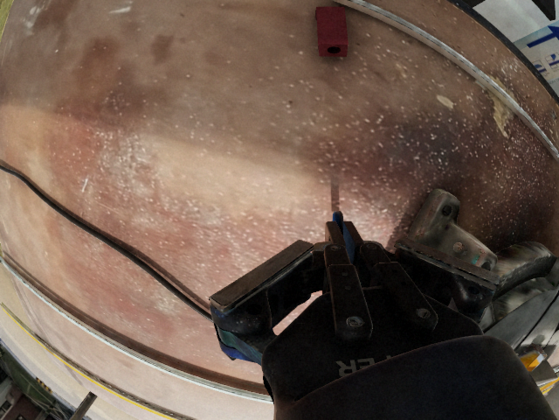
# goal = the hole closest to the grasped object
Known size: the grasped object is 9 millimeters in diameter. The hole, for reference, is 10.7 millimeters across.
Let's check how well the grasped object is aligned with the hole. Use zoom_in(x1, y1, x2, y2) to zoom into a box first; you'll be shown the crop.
zoom_in(220, 0, 460, 240)
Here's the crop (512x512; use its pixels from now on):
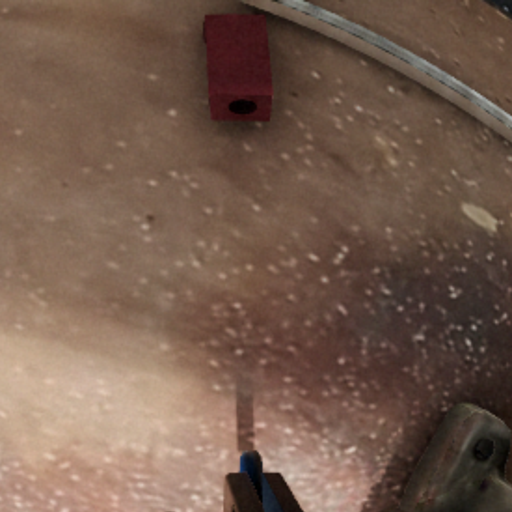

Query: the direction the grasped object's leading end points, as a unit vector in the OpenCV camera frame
[0.00, -0.98, 0.19]

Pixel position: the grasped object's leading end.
(250, 451)

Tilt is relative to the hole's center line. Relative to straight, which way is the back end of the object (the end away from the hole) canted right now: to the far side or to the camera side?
Camera side

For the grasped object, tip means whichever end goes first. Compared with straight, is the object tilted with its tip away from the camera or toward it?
It's tilted with its tip away from the camera.

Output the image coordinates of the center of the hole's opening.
(242, 107)

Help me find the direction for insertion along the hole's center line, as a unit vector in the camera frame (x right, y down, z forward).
[0.02, -1.00, -0.09]

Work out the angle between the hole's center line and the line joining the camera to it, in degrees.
58

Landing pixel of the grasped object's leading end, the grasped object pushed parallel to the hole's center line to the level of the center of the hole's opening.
(248, 106)

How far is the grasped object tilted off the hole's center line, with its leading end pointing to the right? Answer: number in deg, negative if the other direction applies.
-5
